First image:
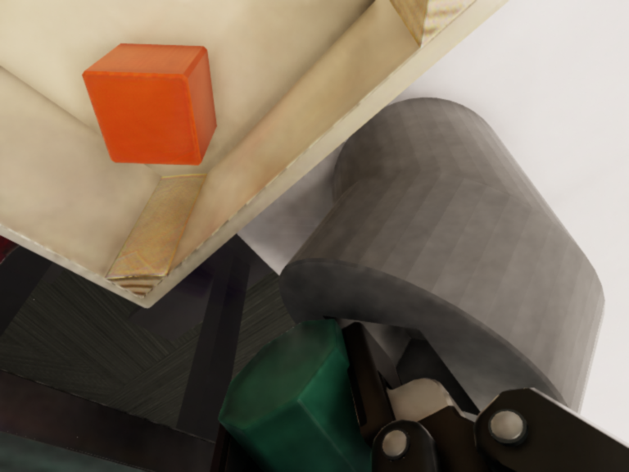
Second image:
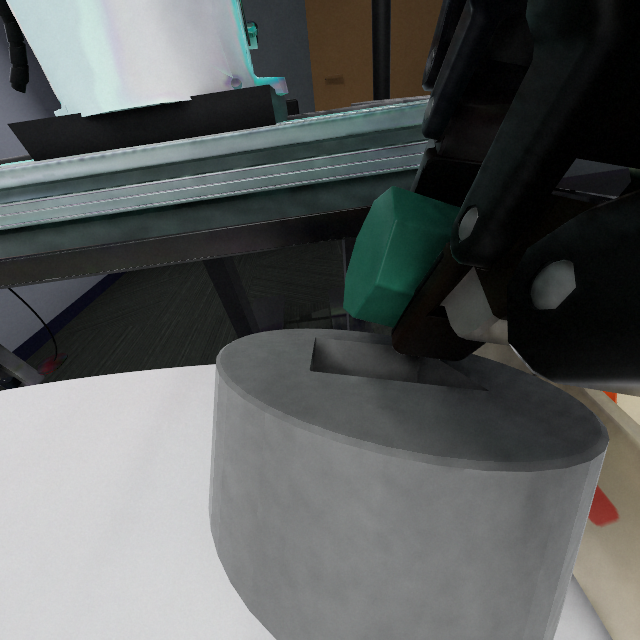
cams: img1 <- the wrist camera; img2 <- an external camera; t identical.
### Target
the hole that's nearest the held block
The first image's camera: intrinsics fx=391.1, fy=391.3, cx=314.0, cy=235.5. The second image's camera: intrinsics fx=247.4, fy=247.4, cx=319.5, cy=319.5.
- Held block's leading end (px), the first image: [354, 367]
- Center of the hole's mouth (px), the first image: [398, 363]
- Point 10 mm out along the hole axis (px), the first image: [384, 391]
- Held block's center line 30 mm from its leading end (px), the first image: [292, 454]
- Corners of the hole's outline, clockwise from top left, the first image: [321, 314], [418, 329], [486, 418], [385, 386]
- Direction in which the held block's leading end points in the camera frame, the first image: [0.59, -0.56, 0.57]
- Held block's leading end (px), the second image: [403, 327]
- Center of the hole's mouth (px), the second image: [380, 357]
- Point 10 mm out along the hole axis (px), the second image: [384, 325]
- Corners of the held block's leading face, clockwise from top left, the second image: [341, 308], [441, 333], [476, 350], [352, 319]
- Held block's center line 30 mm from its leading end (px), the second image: [434, 235]
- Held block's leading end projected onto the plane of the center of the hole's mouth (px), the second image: [399, 354]
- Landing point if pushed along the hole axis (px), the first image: [368, 343]

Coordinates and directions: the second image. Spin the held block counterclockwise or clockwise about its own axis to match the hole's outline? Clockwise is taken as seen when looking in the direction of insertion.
Clockwise

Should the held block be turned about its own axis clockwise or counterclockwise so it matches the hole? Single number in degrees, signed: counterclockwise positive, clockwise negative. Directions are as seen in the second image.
-7.0

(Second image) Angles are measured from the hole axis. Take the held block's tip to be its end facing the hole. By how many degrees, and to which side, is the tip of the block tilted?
9.6° to the left

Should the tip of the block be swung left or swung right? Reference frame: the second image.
It should be swung right.

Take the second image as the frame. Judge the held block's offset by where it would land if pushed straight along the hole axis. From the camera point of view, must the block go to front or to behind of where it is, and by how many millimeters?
To front, 9 mm

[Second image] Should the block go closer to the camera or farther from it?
Closer
